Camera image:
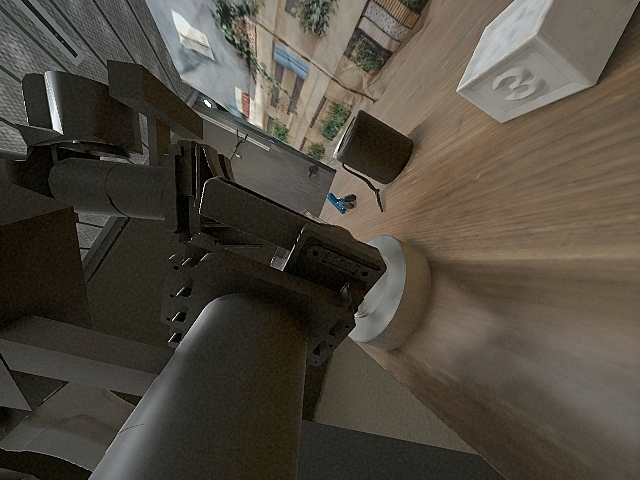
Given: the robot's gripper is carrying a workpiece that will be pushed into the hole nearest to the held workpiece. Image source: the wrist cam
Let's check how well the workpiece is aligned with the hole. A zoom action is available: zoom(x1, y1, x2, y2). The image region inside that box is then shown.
zoom(310, 200, 490, 380)
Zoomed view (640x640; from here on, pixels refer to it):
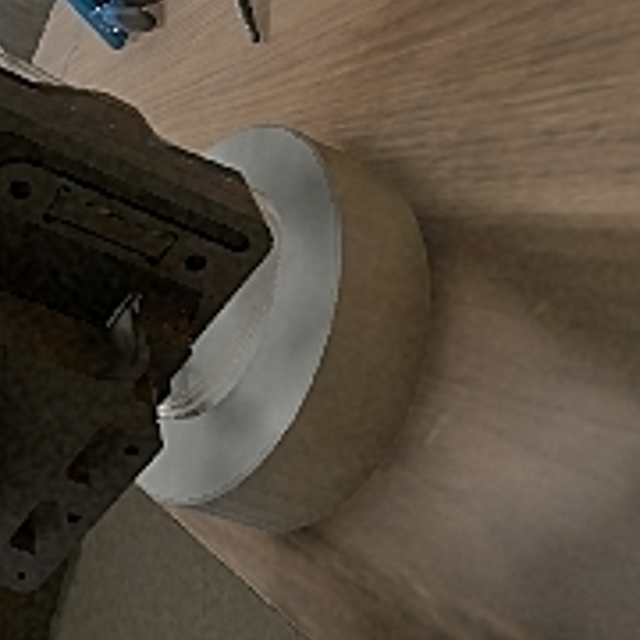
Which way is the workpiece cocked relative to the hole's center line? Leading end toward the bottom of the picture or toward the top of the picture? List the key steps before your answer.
Leading end at (213, 306)
10 mm back along its center line: (183, 289)
If it were straight, that would be at (183, 295)
The difference has a component of 4.9 px toward the top of the picture
At about 3.54 px/mm, that's 4.9 / 3.54 = 1.4 mm
Its rear end leans asin(1.4 / 10) = 8° that way, so its leading end points toward the bottom of the picture
=> down
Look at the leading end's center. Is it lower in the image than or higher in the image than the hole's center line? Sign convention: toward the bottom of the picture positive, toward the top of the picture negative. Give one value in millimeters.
1.2
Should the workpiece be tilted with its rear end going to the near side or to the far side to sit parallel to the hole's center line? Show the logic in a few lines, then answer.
If it were straight, the workpiece would be seen about 60° from end-on
It's seen about 70° from end-on
Its rear end leans 70 - 60 = 10° to the far side, so its leading end points to the near side
=> near side
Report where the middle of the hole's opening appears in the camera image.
(200, 297)
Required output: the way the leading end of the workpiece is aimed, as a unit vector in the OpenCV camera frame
[0.87, 0.49, 0.01]
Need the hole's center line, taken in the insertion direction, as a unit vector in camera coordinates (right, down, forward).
[0.90, 0.38, 0.20]
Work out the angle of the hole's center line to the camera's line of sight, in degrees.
61
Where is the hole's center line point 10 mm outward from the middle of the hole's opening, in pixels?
(173, 286)
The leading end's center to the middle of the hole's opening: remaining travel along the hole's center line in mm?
7.4 mm
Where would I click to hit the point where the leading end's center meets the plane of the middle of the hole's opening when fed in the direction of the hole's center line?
(235, 315)
